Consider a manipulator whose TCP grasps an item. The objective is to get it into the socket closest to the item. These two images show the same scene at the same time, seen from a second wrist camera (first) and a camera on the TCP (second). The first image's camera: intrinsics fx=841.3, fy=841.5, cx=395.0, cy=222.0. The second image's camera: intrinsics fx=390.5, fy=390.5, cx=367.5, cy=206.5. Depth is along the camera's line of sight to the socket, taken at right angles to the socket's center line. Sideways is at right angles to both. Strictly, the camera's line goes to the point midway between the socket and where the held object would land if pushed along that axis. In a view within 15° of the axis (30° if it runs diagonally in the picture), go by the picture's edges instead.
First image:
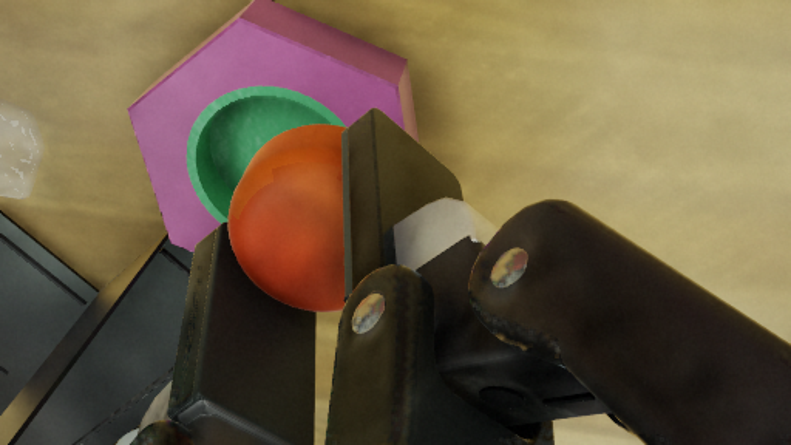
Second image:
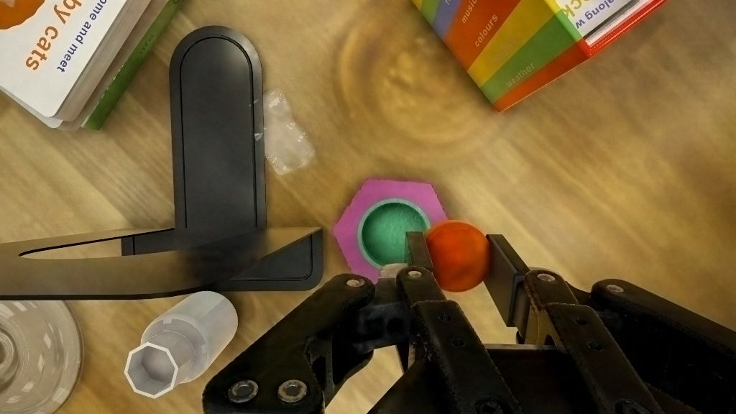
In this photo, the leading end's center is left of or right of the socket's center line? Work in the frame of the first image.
right
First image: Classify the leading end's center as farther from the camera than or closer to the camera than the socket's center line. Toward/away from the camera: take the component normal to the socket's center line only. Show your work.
Leading end at [328, 202], socket at [275, 171]
Gap along the axis ≈ 34.8 mm
Pushed straight in, it lands at [362, 118]
Its miss has a component of 86.0 px closer to the camera
Scale that way ≈ 4.16 px/mm
Offset = 86.0 / 4.16 = 20.7 mm
Final answer: closer
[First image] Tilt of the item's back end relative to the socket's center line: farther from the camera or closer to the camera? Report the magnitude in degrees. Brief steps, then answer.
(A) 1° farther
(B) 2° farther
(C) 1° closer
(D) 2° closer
If it were straight, the item would be seen about 32° from end-on
It's seen about 30° from end-on
Its back end leans 32 - 30 = 2° closer to the camera, so its leading end points farther from the camera
Final answer: D
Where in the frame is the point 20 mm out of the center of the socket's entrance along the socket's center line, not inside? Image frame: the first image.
[249, 219]
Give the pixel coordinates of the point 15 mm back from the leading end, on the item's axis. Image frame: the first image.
[313, 249]
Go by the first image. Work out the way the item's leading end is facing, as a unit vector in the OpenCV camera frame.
[0.09, -0.50, 0.86]
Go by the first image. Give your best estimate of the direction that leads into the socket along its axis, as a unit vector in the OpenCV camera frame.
[0.13, -0.52, 0.85]
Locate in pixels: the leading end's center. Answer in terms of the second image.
[451, 253]
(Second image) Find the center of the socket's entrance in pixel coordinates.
[394, 235]
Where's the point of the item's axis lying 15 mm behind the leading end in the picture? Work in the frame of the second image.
[459, 260]
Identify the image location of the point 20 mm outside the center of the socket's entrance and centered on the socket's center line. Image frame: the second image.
[396, 241]
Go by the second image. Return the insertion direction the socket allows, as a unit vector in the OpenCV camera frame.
[0.03, -0.06, 1.00]
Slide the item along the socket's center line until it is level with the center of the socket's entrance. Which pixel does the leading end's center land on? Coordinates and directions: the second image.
[439, 241]
